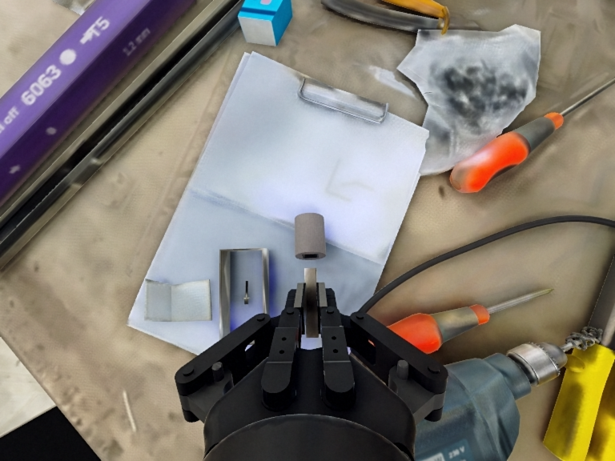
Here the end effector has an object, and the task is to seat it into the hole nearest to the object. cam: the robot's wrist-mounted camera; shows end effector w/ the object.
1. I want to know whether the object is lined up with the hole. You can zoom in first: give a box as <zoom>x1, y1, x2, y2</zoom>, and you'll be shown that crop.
<zoom>240, 230, 340, 330</zoom>
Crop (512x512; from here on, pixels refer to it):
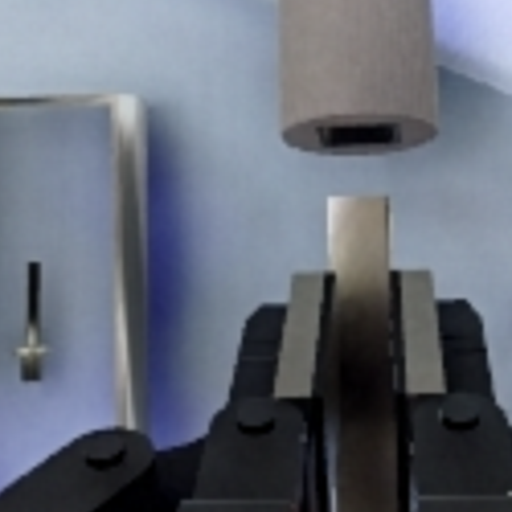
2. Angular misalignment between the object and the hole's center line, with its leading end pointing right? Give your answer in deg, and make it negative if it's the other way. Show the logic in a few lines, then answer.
Leading end at (360, 202)
30 mm back along its center line: (366, 387)
If it were straight, that would be at (366, 386)
The difference has a component of 0.4 px left
At about 6.23 px/mm, that's 0.4 / 6.23 = 0.1 mm
Its tail end leans asin(0.1 / 30) = 0° that way
Answer: 0
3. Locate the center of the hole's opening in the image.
(359, 135)
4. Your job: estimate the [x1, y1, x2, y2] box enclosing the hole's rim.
[323, 124, 393, 145]
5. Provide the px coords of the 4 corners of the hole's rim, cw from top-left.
(323, 128), (391, 124), (393, 142), (329, 145)
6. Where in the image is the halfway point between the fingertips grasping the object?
(364, 346)
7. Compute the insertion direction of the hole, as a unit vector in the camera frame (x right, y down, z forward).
[-0.03, -0.93, 0.37]
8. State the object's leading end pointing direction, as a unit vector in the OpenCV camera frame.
[-0.03, -0.93, 0.36]
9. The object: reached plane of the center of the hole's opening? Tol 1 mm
no
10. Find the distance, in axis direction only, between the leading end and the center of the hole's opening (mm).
11.0 mm
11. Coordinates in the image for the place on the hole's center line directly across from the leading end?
(361, 199)
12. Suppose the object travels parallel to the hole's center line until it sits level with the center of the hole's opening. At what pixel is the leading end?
(357, 139)
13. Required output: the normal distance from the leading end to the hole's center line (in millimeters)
2.3 mm
